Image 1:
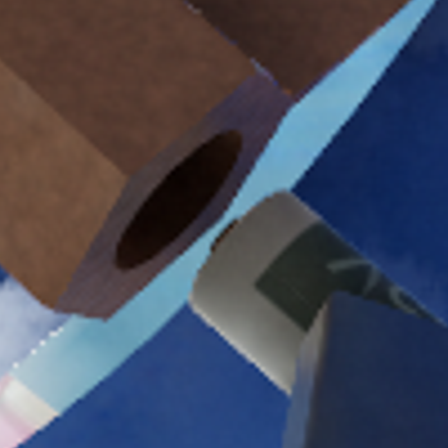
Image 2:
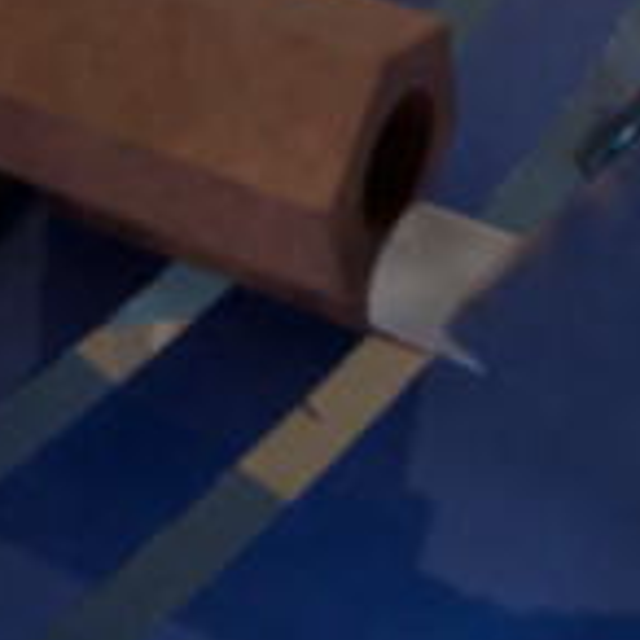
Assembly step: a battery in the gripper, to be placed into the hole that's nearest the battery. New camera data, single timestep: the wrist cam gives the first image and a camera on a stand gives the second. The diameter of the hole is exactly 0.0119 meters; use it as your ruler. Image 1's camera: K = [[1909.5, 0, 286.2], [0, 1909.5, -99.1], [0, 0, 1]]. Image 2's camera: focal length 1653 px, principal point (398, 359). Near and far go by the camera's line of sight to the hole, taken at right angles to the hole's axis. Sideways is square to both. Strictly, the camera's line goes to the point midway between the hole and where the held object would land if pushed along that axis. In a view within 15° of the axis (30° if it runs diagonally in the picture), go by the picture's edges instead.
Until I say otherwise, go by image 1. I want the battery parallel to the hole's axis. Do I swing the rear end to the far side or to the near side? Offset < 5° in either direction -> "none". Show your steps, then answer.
If it were straight, the battery would be seen about 76° from end-on
It's seen about 77° from end-on
Its rear end leans 77 - 76 = 1° to the far side, so its leading end points to the near side
Answer: none

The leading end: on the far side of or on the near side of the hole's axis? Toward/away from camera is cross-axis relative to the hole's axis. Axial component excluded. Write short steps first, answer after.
Image 1: leading end at (224, 235), hole at (179, 200)
Image 2: leading end at (385, 259), hole at (398, 161)
Let g be the gap along the axis, d the offset away from image 1's camera, and s the offset downward in image 1
s ≈ -0.3 mm
In image 1 it looks 3.9 mm out along the axis: 0.96 g + 0.28 d = 3.9
In image 2 it looks 7.4 mm across the axis (down is positive): 0.99 d - 0.15 s = 7.4
Solving: g = 1.9 mm, d = 7.4 mm
Answer: Far side
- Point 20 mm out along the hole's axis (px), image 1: (409, 411)
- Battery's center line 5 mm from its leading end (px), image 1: (279, 282)
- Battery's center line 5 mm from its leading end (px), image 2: (443, 282)
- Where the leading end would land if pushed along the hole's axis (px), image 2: (363, 251)
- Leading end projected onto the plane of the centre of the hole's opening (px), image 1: (205, 217)
